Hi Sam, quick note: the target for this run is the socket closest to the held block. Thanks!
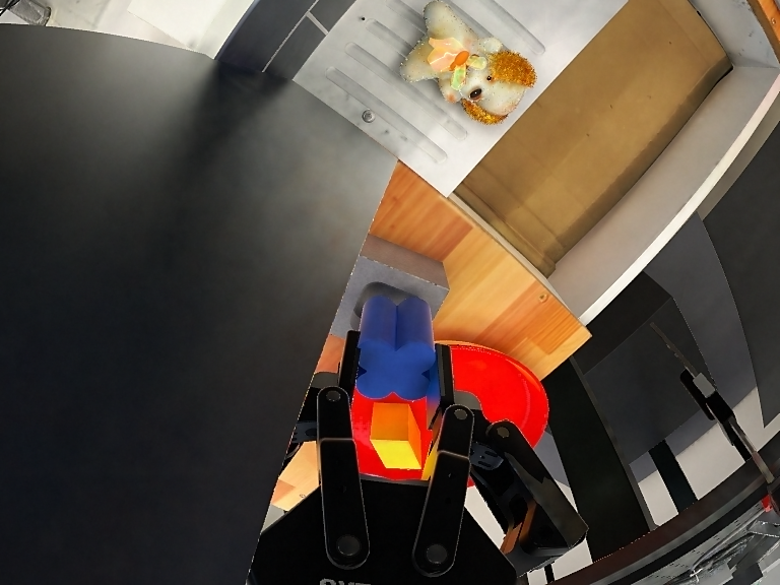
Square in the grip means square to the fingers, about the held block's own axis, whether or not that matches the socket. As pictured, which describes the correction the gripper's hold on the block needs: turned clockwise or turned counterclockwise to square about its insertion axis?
It needs to be turned clockwise.
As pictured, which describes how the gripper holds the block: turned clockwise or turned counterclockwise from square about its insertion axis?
It's held turned counterclockwise from square.
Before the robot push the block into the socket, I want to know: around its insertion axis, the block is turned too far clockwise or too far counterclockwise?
Too far counterclockwise
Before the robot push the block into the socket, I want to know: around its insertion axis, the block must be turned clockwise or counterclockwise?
Clockwise
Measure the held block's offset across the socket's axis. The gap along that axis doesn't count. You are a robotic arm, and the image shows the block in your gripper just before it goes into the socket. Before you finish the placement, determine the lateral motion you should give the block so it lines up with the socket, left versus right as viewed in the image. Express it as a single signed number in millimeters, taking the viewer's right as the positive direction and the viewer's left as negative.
-5.7 mm
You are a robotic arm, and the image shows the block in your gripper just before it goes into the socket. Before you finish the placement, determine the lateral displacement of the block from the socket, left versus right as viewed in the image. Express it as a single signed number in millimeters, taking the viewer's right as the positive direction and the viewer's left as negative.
+5.7 mm
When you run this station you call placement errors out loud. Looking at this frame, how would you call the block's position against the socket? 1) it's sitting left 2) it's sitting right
2
